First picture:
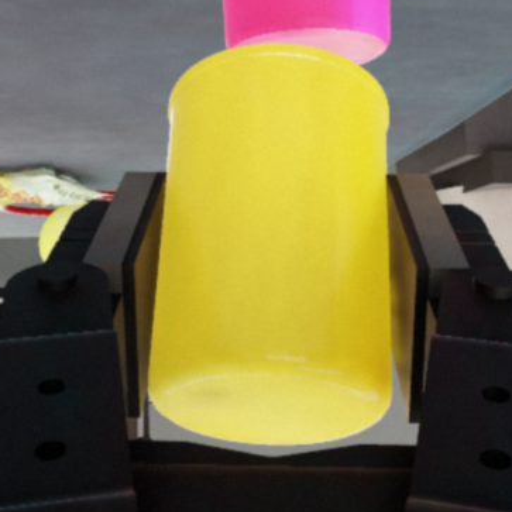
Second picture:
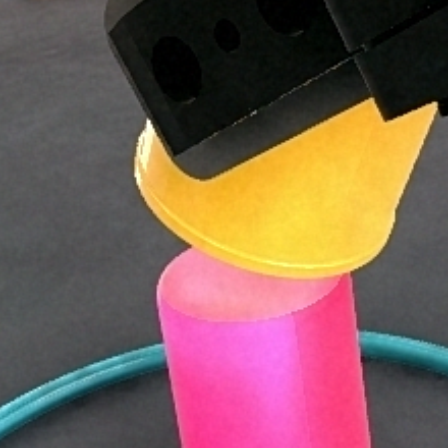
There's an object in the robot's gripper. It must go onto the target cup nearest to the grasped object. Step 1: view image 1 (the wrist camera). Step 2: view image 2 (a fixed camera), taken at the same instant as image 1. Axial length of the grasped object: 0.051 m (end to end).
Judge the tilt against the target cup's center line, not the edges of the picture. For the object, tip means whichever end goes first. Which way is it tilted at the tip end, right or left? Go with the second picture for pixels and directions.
left
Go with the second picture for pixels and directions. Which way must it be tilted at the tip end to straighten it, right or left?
right
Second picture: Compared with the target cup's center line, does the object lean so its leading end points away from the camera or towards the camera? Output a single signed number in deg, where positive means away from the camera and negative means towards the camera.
13.5
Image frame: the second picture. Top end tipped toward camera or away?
toward
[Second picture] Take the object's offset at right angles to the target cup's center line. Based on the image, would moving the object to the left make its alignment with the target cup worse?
No
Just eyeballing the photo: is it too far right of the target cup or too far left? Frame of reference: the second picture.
It's too far right.
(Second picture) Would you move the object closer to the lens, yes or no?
Yes
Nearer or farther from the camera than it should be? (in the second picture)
farther
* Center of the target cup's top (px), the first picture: (308, 55)
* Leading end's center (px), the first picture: (278, 112)
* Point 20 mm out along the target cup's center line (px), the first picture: (312, 170)
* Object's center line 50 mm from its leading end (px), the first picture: (268, 401)
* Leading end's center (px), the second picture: (265, 188)
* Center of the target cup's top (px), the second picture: (250, 268)
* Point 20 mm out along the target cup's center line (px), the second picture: (231, 134)
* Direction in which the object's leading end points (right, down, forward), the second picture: [-0.26, 0.64, 0.72]
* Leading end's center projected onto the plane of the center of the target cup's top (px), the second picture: (273, 251)
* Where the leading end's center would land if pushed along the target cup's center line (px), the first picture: (276, 56)
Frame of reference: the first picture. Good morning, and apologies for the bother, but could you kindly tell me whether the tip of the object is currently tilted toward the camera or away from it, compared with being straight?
Away
